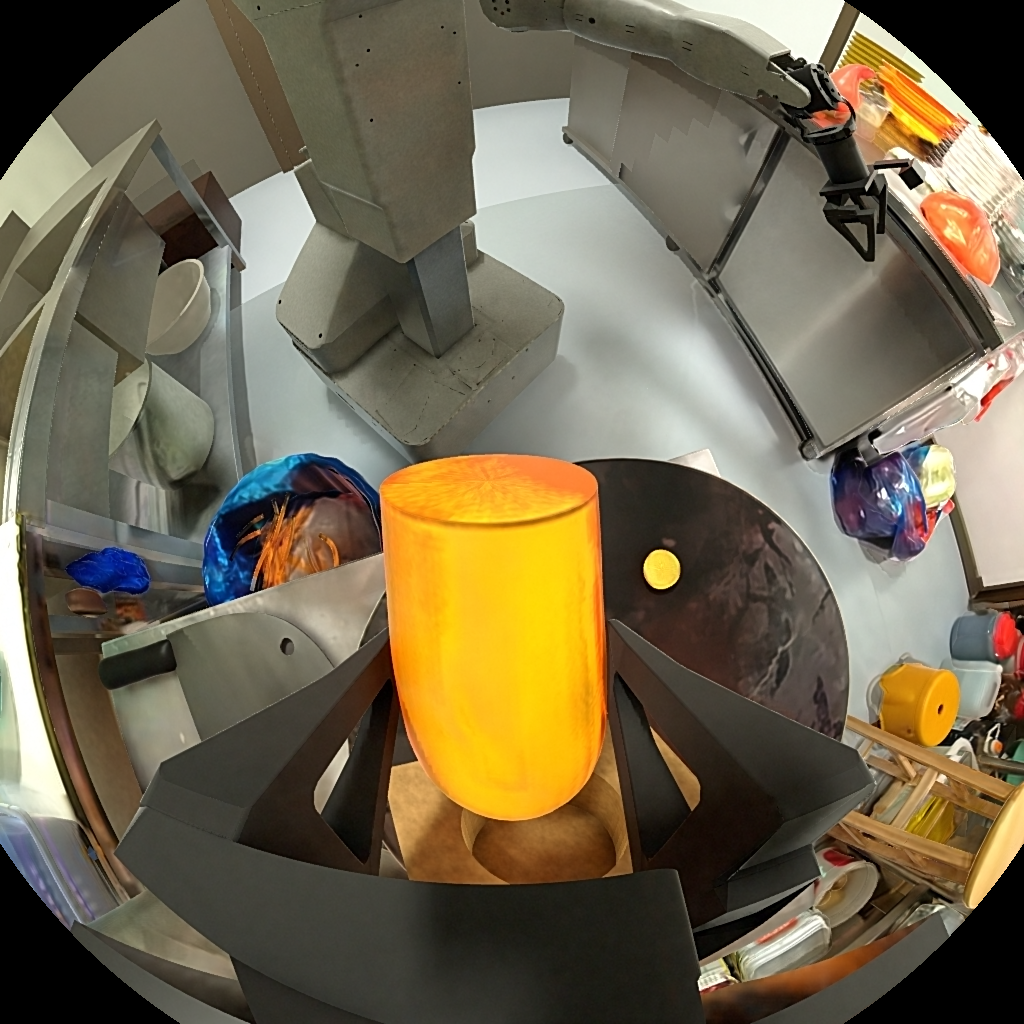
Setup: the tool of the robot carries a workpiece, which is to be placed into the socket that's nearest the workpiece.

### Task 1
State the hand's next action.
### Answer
Shift the workpiece 0.0118 m right and 0.0072 m towards the camera. Then slide it straight in.
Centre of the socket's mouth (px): [544, 823]
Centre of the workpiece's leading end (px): [508, 762]
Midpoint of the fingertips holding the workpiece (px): [501, 643]
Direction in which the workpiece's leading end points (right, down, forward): [0.04, 0.93, 0.37]
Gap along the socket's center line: 0.0341 m
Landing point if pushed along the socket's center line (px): [512, 808]
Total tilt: 0°
